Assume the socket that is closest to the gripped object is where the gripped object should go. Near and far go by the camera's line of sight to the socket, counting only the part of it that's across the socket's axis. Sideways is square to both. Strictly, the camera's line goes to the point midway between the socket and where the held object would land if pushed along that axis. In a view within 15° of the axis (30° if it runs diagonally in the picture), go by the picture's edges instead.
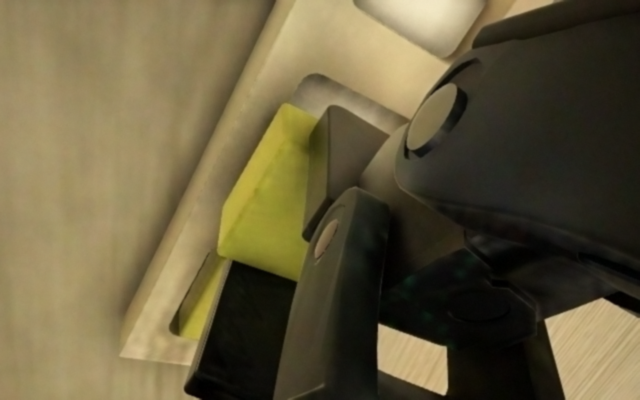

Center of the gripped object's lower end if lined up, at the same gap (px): (345, 180)
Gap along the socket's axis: 8.9 mm
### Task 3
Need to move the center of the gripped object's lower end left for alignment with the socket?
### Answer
No
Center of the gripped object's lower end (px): (310, 183)
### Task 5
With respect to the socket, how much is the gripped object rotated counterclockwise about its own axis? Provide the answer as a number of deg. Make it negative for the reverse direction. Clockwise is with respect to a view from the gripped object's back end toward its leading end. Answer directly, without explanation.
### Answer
0
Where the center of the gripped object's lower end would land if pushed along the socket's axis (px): (301, 164)
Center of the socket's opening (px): (334, 161)
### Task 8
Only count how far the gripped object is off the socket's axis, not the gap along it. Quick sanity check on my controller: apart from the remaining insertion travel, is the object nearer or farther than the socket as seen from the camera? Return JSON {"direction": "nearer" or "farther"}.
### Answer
{"direction": "nearer"}
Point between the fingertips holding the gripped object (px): (316, 204)
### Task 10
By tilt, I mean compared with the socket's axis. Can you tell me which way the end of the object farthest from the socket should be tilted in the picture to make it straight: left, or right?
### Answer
Right
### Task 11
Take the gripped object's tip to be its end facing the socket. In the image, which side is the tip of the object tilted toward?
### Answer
Right
